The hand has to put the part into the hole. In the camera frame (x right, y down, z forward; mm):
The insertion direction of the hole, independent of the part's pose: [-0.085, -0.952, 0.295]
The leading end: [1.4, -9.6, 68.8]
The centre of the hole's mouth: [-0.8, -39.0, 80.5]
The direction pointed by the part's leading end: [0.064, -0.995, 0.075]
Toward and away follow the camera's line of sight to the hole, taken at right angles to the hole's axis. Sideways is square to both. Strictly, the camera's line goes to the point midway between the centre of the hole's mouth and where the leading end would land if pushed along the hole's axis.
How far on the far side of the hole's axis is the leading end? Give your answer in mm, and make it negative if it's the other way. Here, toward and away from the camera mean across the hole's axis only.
-2.5

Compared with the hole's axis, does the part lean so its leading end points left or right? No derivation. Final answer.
right

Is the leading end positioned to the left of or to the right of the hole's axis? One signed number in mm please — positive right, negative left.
-0.4

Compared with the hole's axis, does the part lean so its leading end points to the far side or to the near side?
near side
